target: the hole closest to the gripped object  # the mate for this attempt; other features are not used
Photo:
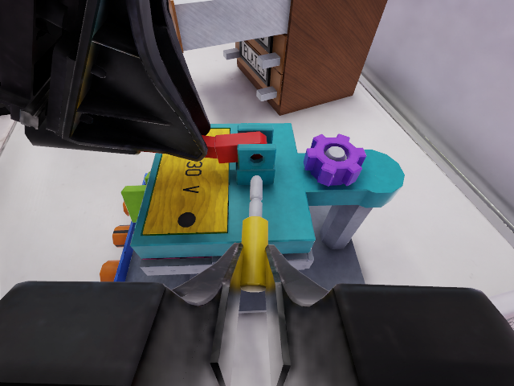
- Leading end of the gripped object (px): (256, 177)
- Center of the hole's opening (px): (256, 159)
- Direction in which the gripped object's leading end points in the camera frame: [0.02, -0.83, 0.56]
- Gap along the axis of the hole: 21.0 mm
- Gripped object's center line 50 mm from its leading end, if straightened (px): (259, 245)
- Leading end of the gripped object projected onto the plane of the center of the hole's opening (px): (255, 155)
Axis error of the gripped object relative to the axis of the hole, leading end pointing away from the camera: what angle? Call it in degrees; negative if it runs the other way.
-3
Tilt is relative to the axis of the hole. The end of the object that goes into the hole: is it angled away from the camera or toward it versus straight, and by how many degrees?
Toward the camera, 3°
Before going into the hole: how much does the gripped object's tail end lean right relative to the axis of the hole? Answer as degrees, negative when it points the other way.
-3
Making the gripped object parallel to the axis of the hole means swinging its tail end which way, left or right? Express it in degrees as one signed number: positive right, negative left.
3
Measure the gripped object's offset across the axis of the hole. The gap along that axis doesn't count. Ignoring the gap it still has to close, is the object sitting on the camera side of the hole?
Yes
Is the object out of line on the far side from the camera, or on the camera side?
On the camera side, 4.6 mm.
